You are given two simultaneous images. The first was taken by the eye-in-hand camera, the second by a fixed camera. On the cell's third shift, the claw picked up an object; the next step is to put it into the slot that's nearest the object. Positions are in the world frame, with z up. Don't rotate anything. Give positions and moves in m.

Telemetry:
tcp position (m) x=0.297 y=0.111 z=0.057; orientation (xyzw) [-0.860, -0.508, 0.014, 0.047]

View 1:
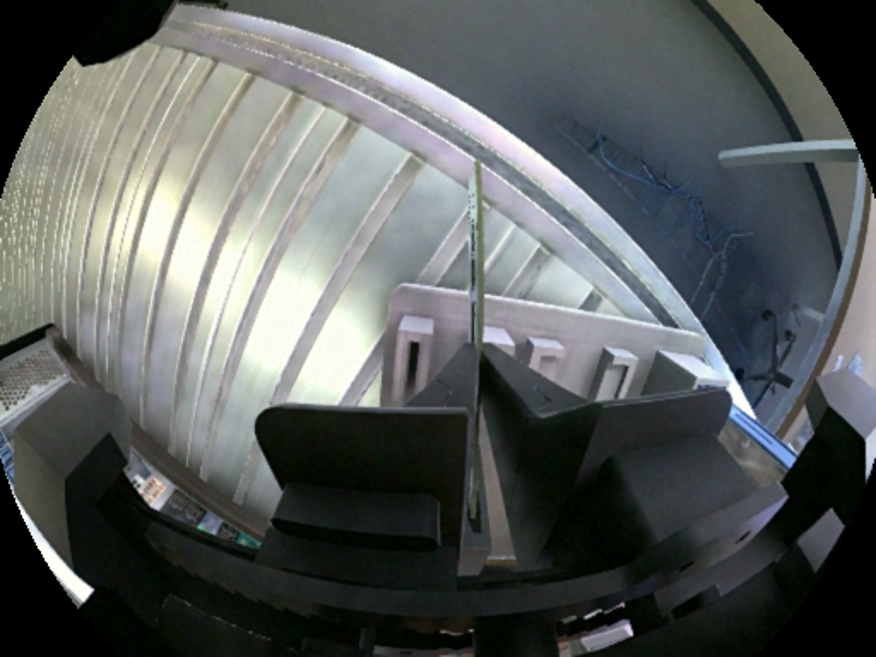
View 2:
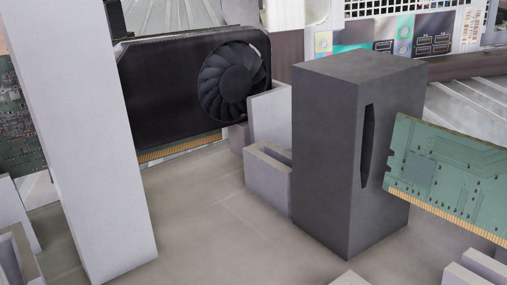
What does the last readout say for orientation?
[-0.860, -0.508, 0.014, 0.047]
